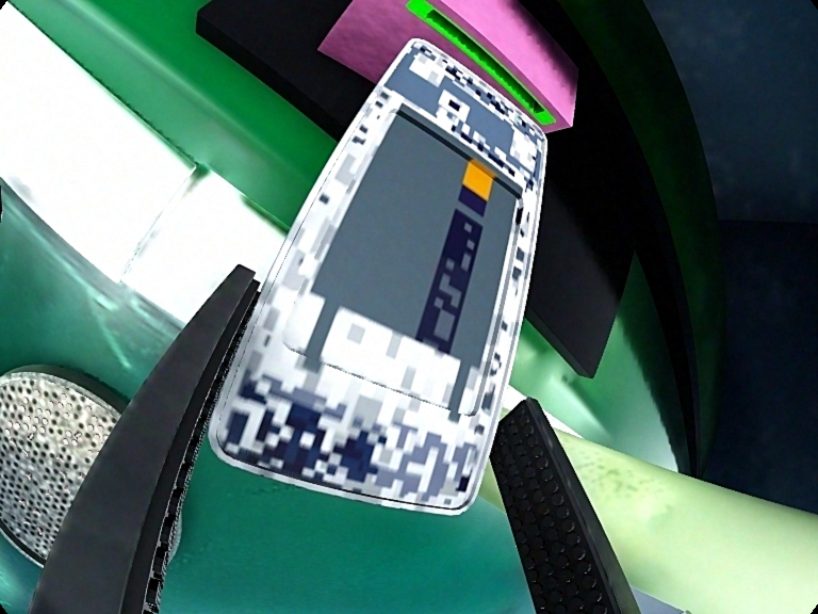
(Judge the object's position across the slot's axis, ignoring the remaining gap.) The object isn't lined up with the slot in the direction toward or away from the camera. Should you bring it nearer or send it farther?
Farther

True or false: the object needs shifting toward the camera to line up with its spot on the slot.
False

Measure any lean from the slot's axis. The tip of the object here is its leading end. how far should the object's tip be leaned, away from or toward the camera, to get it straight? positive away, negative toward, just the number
-14°

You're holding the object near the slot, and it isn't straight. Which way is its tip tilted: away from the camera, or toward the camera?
away

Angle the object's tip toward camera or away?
toward

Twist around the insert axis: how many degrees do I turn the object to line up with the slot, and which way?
10°, clockwise
